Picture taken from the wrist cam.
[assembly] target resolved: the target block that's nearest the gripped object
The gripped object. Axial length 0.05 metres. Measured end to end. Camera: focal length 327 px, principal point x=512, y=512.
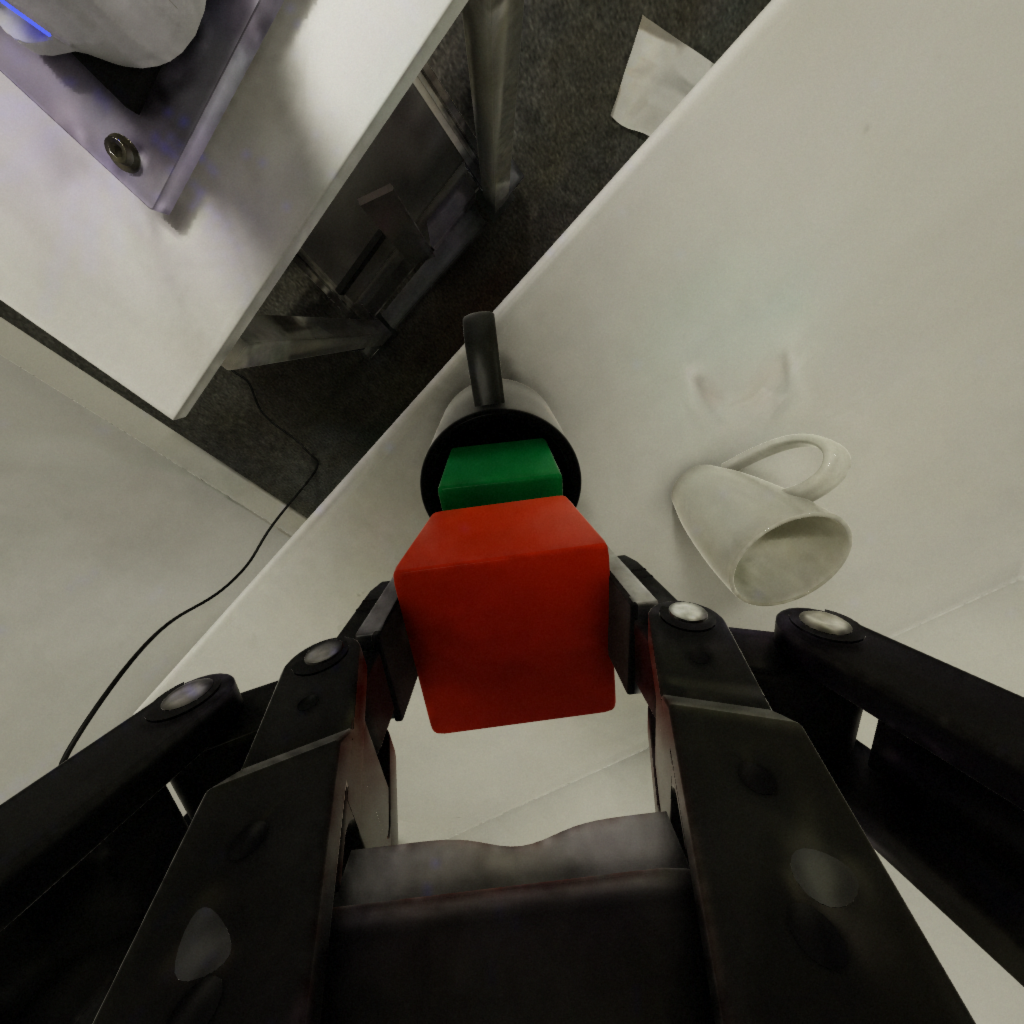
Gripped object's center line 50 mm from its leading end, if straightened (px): x=515, y=684
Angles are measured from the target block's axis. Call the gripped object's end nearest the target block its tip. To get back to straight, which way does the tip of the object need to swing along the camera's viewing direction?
Toward the camera
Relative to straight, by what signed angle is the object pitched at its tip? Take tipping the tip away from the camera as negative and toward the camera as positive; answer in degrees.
-14°
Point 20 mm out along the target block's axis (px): x=508, y=563
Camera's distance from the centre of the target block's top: 14.0 cm
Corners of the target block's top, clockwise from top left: x=436, y=488, x=563, y=474, x=564, y=572, x=458, y=583
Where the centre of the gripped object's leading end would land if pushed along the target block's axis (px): x=506, y=540
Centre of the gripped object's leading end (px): x=507, y=562
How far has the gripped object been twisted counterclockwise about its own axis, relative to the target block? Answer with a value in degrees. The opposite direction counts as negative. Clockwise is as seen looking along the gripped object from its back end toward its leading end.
+1
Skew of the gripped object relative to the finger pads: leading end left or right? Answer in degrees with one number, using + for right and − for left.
-1
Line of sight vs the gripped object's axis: 25 degrees
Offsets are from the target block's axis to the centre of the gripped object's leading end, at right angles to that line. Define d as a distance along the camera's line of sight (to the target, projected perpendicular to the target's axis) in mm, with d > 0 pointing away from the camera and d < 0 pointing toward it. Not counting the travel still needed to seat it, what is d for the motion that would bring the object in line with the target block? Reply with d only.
-3.2
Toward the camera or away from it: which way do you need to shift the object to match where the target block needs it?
Toward
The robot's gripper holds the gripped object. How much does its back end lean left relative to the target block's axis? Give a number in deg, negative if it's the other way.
0
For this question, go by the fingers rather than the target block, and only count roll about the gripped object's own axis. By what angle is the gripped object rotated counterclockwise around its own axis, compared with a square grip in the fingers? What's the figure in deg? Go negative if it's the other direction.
+1
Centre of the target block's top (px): x=506, y=534
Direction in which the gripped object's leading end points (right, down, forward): [-0.04, -0.28, 0.96]
